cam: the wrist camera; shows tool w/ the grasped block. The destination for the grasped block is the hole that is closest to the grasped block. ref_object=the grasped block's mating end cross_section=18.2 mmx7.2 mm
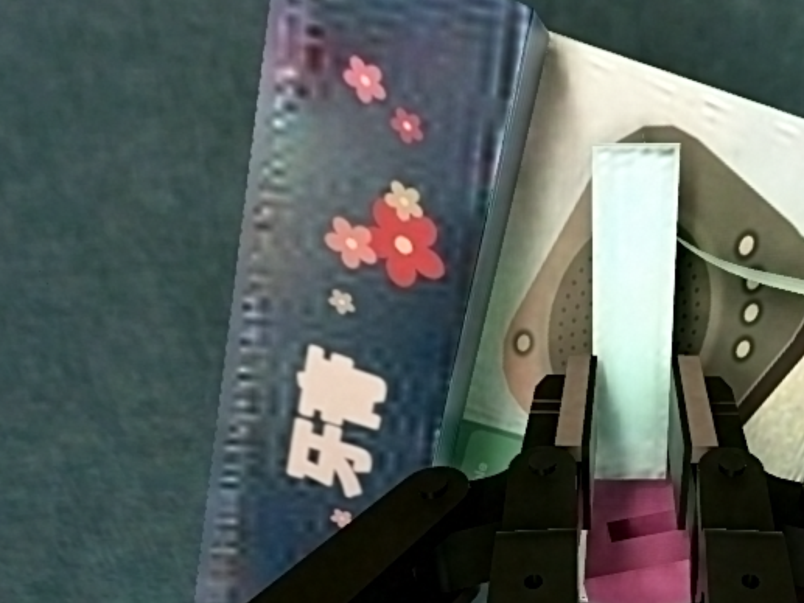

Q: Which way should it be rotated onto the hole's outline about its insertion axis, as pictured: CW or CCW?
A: CCW
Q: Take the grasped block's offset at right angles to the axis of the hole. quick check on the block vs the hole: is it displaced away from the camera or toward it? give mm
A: away from the camera, 15 mm
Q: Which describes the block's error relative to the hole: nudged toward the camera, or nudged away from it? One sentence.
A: It's nudged away from the camera.
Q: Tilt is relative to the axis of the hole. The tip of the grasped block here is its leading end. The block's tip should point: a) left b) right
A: b
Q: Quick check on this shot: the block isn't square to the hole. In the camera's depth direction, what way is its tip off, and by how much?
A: Away from the camera, 2°
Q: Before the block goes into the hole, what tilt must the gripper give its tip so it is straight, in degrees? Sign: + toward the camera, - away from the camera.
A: +2°
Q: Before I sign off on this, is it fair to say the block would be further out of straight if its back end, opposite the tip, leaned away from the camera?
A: No
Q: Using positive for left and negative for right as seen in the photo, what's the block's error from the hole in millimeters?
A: +1 mm
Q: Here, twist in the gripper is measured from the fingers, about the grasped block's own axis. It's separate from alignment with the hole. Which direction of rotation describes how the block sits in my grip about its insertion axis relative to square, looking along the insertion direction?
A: Clockwise
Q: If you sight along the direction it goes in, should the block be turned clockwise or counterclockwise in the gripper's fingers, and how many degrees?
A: Counterclockwise, 5 degrees
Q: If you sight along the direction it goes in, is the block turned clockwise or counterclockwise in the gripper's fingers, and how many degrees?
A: Clockwise, 5 degrees
